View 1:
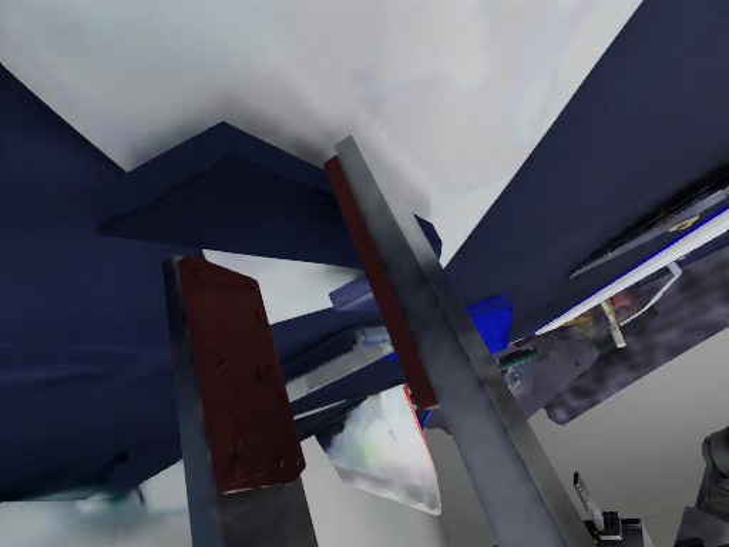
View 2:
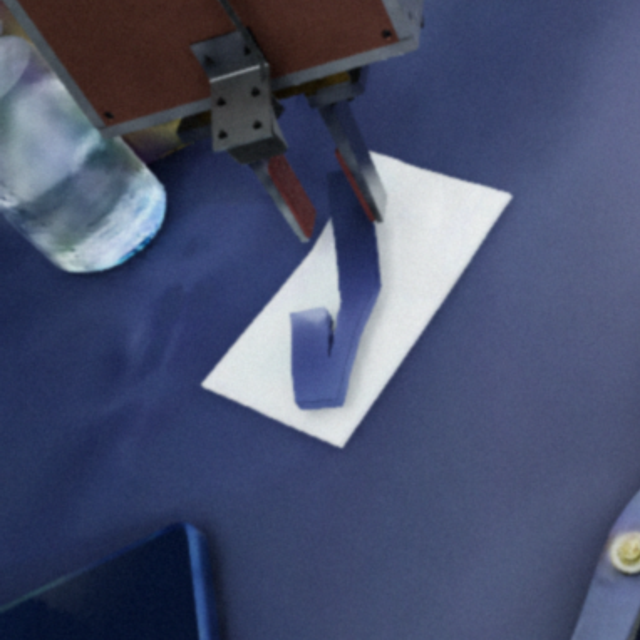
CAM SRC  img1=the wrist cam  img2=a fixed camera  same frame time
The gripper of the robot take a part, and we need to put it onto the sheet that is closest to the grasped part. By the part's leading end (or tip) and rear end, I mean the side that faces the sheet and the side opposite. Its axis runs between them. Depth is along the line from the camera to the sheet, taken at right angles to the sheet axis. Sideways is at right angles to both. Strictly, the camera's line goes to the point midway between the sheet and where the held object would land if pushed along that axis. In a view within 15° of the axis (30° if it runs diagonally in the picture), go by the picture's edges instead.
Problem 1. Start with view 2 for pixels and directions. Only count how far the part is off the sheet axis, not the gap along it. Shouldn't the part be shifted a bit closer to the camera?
No
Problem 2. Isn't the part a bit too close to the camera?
Yes
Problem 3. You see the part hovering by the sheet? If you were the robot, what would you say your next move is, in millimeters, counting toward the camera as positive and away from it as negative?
-5.4 mm
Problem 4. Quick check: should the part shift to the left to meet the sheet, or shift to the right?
It should shift to the right.
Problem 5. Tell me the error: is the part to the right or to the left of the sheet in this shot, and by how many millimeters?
To the left, 5.9 millimeters
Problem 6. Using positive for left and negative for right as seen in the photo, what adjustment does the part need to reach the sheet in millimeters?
-5.9 mm
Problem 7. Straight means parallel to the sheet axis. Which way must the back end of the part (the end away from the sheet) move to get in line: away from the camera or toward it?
Away from the camera
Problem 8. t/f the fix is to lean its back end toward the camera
false
